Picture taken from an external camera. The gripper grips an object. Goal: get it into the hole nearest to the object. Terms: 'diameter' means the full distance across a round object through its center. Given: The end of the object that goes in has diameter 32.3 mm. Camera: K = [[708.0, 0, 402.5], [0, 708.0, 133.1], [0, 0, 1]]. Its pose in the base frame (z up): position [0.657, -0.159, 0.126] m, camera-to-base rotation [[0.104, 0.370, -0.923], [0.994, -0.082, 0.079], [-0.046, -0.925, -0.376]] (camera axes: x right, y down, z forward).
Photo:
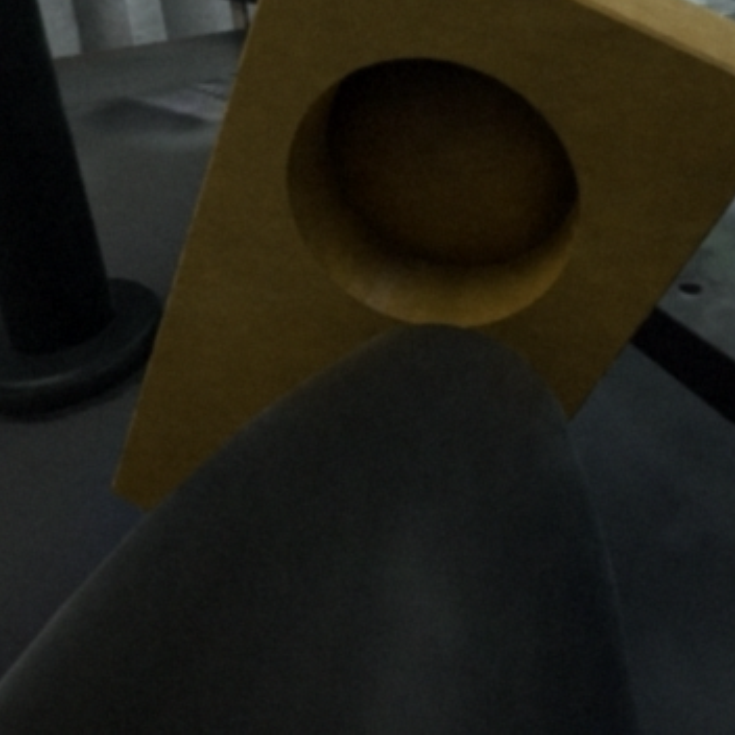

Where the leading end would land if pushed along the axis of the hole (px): (474, 332)
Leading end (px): (451, 421)
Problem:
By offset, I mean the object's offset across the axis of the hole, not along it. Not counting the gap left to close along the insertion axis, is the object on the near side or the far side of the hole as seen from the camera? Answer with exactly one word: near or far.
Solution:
far
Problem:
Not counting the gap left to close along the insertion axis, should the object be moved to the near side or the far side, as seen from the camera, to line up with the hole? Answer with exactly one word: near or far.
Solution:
near
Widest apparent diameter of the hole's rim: 302 px
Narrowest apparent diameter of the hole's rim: 259 px
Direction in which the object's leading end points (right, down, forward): [0.29, -0.27, 0.92]
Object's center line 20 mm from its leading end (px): (395, 580)
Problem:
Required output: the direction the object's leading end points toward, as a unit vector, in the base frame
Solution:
[-0.92, 0.38, -0.11]
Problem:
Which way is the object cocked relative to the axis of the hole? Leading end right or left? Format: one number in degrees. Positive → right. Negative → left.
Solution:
3
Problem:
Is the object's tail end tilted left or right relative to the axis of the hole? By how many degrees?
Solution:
3° left
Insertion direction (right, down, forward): [0.26, -0.37, 0.89]
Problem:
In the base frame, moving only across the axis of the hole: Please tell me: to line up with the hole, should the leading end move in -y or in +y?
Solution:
-y
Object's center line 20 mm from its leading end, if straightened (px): (402, 601)
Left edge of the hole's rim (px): (288, 151)
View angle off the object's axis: 40°
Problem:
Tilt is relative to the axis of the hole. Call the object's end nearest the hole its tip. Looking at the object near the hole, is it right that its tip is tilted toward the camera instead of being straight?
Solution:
No
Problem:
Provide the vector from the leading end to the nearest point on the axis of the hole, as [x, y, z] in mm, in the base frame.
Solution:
[-2.1, -5.4, 17.9]
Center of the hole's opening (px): (425, 202)
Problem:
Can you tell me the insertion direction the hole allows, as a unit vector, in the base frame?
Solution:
[-0.93, 0.36, 0.00]
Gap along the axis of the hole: 15 mm
